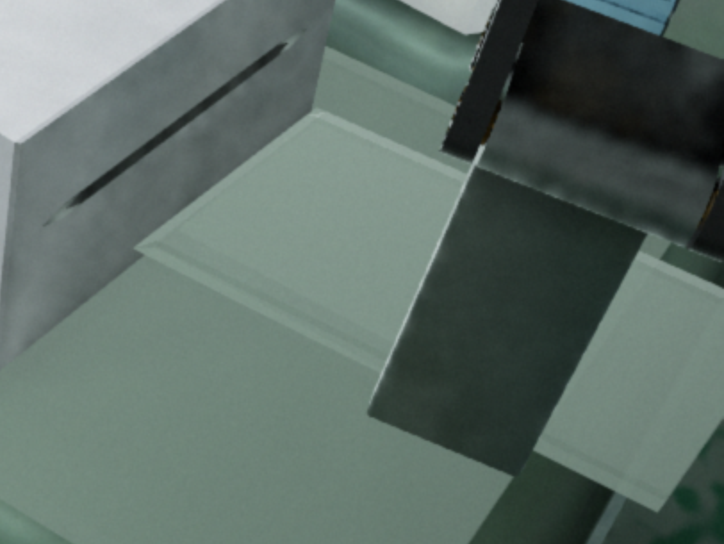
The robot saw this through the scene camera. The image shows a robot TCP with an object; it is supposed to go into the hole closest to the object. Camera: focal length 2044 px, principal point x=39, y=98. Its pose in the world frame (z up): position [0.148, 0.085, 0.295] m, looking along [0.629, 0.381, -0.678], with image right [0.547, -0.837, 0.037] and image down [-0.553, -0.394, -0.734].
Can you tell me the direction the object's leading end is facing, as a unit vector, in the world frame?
[0.05, 1.00, -0.05]
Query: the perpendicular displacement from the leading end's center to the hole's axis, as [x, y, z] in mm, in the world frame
[2.0, -0.3, 3.3]
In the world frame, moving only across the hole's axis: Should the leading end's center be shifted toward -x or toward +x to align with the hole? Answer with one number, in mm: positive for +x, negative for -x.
2.0
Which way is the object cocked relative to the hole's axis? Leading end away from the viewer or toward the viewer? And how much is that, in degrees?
1 deg toward
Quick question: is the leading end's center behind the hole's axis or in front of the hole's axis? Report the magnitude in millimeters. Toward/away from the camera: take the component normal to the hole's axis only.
1.1 mm behind
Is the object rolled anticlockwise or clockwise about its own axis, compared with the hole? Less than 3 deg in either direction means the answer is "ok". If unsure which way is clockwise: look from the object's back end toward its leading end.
Clockwise
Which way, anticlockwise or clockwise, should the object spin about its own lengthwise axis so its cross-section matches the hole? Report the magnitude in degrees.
8 deg anticlockwise
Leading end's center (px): x=230, y=173
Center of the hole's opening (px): x=183, y=120
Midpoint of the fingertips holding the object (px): x=479, y=305
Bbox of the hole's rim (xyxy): [66, 41, 288, 209]
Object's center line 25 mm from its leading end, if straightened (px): x=348, y=244
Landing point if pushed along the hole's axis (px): x=175, y=139
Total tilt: 6 deg
